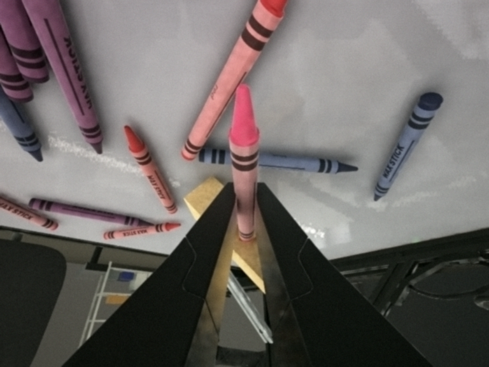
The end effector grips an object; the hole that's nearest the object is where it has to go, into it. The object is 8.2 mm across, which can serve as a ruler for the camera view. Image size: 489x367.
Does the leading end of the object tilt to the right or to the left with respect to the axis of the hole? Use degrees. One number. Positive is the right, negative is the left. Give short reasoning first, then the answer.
Leading end at x=246, y=235
50 mm back along its center line: x=245, y=189
If it were straight, that would be at x=244, y=191
The difference has a component of 1.8 px to the right
At about 2.7 px/mm, that's 1.8 / 2.7 = 0.7 mm
Its back end leans asin(0.7 / 50) = 1° that way, so its leading end points to the left
Answer: -1
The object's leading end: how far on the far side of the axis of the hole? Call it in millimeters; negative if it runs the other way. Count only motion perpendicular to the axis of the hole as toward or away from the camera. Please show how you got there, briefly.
Leading end at x=246, y=235, hole at x=246, y=230
Gap along the axis ≈ 1.2 mm
Pushed straight in, it lands at x=246, y=236
Its miss has a component of 5.2 px nearer to the camera
Scale that way ≈ 1.72 px/mm
Offset = 5.2 / 1.72 = 3.0 mm
Answer: -3.0
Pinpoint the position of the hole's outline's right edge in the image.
x=257, y=230
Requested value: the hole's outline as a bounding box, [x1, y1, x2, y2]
[235, 220, 257, 241]
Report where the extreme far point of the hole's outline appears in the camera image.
x=245, y=220
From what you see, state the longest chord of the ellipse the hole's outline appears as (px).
22
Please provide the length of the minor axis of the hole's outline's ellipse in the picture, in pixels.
21
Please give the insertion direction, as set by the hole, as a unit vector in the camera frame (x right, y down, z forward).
[0.03, 0.52, 0.85]
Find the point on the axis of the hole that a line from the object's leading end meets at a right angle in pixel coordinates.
x=245, y=230
